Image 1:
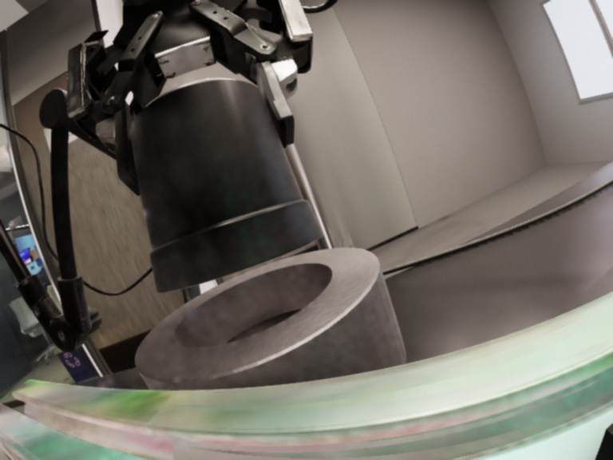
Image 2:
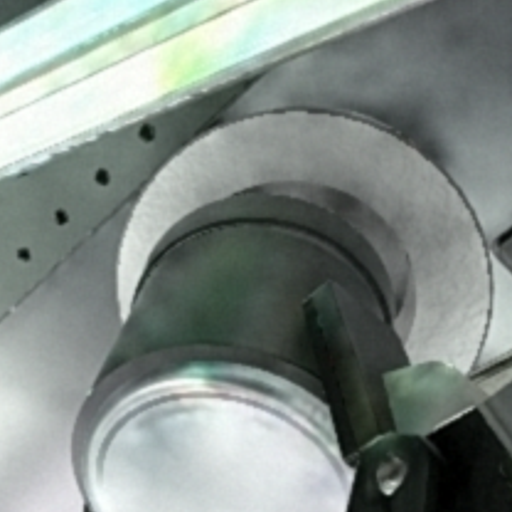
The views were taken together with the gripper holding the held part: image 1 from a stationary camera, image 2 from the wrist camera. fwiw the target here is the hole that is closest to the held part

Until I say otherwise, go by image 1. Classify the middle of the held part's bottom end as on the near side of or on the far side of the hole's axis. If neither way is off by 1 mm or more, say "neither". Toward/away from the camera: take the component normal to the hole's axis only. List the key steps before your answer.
Image 1: leading end at (240, 263), hole at (250, 299)
Image 2: leading end at (260, 316), hole at (287, 303)
Let g be the gap along the axis, d the offset away from image 1's camera, and s the offset to the right in image 1
s ≈ 2.3 mm
In image 1 it looks 16.1 mm out along the axis: 0.96 g + 0.29 d = 16.1
In image 2 it looks -6.2 mm across the axis (right is positive): 0.91 d - 0.42 s = -6.2
Solving: g = 18.5 mm, d = -5.8 mm
Answer: near side
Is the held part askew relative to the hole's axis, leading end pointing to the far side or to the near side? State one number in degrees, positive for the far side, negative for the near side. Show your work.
If it were straight, the held part would be seen about 80° from end-on
It's seen about 86° from end-on
Its tail end leans 86 - 80 = 6° to the far side, so its leading end points to the near side
Answer: -6
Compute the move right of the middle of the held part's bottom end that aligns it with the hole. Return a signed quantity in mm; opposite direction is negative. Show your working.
Leading end at (240, 263), hole at (250, 299)
Gap along the axis ≈ 18.6 mm
Pushed straight in, it lands at (257, 301)
Its miss has a component of 5.1 px right
Scale that way ≈ 2.21 px/mm
Offset = 5.1 / 2.21 = 2.3 mm
Answer: -2.3
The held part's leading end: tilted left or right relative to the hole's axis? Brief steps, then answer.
Leading end at (240, 263)
50 mm back along its center line: (205, 154)
If it were straight, that would be at (197, 153)
The difference has a component of 7.6 px right
At about 2.31 px/mm, that's 7.6 / 2.31 = 3.3 mm
Its tail end leans asin(3.3 / 50) = 4° that way, so its leading end points left
Answer: left
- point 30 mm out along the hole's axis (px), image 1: (224, 239)
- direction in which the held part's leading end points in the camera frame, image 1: [0.32, 0.95, 0.03]
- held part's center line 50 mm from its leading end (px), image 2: (238, 423)
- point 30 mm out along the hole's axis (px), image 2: (276, 339)
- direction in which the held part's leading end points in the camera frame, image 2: [0.22, -0.43, 0.87]
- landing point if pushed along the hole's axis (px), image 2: (268, 296)
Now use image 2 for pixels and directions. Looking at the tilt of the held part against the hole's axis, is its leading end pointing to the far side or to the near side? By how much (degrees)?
near side, 6°
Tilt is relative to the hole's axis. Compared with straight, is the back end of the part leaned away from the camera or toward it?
Away from the camera
